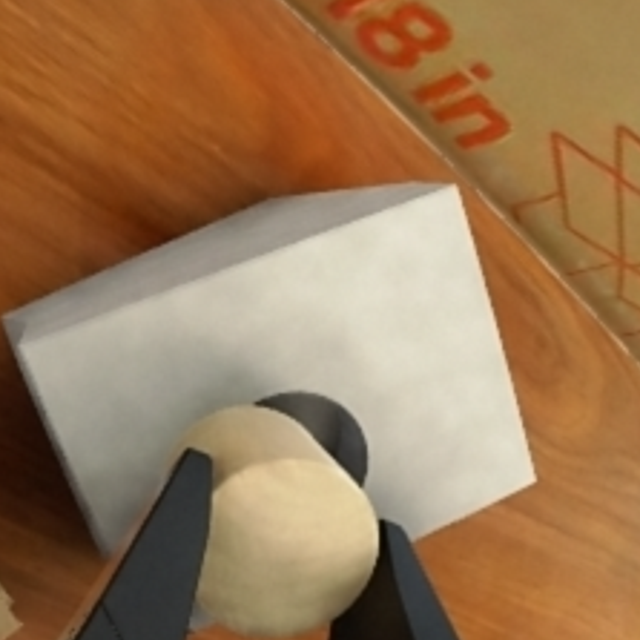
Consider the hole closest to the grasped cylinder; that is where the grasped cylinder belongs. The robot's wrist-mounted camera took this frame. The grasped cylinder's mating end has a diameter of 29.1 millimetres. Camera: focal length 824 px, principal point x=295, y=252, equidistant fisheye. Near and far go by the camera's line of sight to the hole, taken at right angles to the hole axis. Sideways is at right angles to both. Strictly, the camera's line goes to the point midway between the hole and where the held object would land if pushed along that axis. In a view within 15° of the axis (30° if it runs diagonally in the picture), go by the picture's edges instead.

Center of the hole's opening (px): x=292, y=467
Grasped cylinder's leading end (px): x=243, y=483
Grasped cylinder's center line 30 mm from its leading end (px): x=285, y=553
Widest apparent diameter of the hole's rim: 159 px
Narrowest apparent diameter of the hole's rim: 143 px
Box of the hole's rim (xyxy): [212, 391, 368, 539]
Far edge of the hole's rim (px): x=327, y=527
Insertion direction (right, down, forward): [-0.24, -0.10, 0.97]
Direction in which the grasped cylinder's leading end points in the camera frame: [-0.26, -0.07, 0.96]
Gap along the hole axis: 8.1 mm
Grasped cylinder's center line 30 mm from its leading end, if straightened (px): x=281, y=557
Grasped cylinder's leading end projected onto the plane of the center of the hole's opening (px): x=236, y=467
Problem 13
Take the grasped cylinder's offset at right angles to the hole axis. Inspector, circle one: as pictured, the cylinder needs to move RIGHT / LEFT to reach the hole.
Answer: Right
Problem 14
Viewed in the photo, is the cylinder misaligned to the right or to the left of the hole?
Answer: Left
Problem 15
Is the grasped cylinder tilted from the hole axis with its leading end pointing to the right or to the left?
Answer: Left
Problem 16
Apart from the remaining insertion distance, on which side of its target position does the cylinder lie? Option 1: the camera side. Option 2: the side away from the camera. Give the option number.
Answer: 1
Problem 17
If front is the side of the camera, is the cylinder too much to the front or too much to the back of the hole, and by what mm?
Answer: Too much to the front, 5.7 mm.
